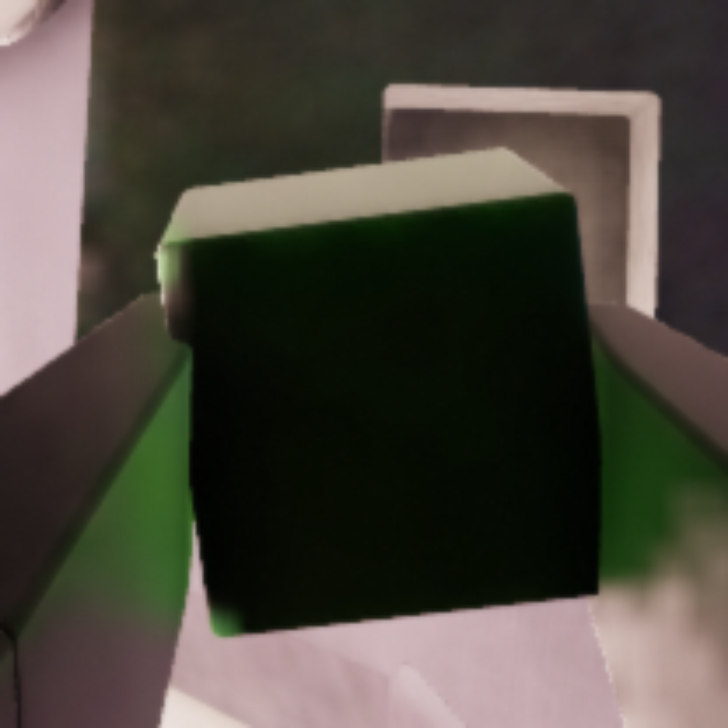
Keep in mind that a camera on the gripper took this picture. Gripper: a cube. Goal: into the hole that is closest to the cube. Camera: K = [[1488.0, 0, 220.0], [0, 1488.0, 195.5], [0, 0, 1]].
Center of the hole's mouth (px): [516, 223]
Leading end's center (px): [364, 328]
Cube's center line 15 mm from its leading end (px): [376, 375]
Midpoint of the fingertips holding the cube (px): [352, 366]
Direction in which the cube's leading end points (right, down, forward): [0.04, -0.14, 0.99]
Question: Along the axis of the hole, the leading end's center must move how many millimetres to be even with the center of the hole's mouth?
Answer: Unclear when looking along the axis: about 21 to 37 mm. A look from the side would help.
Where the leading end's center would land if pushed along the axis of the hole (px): [364, 326]
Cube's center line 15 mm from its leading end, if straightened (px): [365, 329]
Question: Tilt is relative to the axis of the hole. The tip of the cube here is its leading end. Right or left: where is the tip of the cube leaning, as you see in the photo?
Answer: left
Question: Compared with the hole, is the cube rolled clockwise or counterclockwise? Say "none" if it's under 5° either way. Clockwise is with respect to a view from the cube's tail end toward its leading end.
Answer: Counterclockwise
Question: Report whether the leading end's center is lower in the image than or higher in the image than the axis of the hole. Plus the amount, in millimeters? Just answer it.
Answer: 10.4 mm lower
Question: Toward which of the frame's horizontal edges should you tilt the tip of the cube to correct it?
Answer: Toward the bottom edge
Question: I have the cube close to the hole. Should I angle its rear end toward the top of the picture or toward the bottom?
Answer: Top
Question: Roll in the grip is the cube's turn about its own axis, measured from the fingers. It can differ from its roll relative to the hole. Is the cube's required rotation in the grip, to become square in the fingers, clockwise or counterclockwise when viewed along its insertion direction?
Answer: Clockwise
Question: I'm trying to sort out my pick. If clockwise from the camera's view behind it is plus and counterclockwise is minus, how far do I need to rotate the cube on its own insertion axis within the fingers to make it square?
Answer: 9°
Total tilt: 13°
